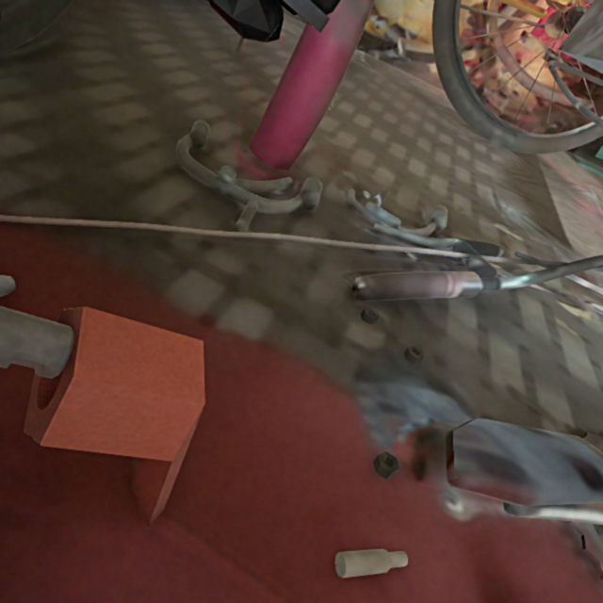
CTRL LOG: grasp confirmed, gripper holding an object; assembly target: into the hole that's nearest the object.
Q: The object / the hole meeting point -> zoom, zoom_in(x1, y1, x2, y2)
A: zoom_in(0, 230, 190, 420)
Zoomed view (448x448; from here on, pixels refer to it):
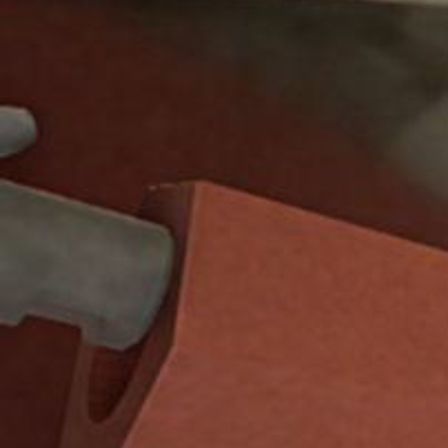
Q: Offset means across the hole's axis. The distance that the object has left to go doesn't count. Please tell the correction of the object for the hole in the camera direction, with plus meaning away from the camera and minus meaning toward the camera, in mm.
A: +9 mm
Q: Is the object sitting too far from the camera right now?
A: No
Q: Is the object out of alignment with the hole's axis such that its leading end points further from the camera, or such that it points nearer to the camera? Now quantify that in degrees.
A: 1° further
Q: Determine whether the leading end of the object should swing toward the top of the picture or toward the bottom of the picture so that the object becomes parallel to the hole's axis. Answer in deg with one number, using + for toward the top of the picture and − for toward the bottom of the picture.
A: +1
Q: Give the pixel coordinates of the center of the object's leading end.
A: [149, 289]
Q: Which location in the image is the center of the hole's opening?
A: [123, 332]
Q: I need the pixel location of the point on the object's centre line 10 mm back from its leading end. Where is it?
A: [67, 268]
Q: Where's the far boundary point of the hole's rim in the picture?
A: [102, 326]
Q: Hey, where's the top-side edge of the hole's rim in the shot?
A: [152, 243]
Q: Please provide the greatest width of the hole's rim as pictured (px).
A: 189
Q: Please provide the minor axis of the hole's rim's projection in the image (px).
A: 47
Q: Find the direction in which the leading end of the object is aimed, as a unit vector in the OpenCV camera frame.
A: [0.73, 0.32, 0.60]
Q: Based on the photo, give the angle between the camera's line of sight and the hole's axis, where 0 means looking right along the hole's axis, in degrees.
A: 76
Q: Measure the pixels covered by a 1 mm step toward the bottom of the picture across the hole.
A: 7.7
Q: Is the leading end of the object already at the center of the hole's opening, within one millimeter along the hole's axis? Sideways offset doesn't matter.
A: Yes
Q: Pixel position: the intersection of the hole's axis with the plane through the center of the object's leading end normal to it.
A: [117, 330]
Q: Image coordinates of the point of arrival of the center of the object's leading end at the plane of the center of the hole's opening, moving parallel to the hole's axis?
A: [154, 290]
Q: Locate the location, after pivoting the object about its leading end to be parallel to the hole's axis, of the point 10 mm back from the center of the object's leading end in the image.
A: [66, 270]
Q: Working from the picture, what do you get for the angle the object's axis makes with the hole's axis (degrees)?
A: 2
